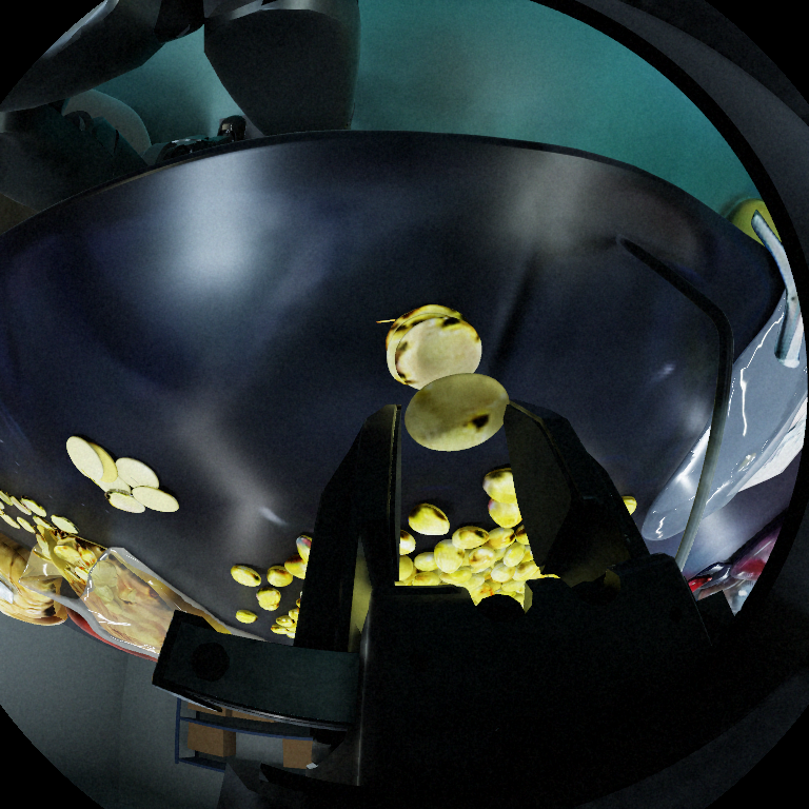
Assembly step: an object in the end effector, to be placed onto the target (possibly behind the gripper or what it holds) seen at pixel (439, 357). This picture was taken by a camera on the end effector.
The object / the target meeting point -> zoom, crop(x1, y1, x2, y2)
crop(330, 260, 570, 500)
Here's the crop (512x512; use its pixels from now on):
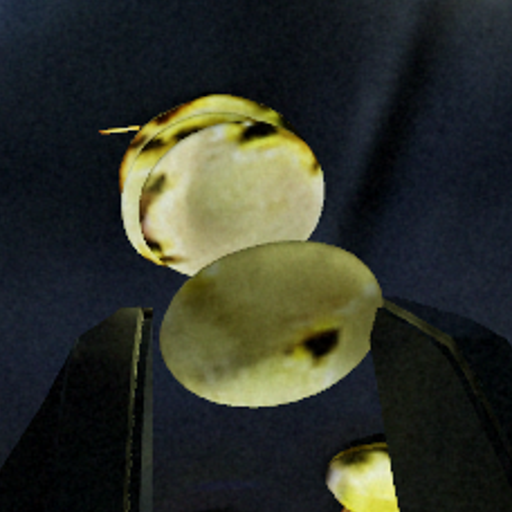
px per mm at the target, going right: 5.6
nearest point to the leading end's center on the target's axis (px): [269, 319]
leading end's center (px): [271, 321]
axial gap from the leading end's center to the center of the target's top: 30.1 mm
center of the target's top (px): [233, 208]
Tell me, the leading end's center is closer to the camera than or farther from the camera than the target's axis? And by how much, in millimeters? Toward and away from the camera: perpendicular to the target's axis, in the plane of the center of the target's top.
farther, 0.4 mm
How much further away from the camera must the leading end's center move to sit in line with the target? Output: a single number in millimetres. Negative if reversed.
-0.4
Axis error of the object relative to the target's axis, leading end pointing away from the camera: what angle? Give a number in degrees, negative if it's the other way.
-4
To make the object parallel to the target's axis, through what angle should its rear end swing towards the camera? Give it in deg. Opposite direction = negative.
4
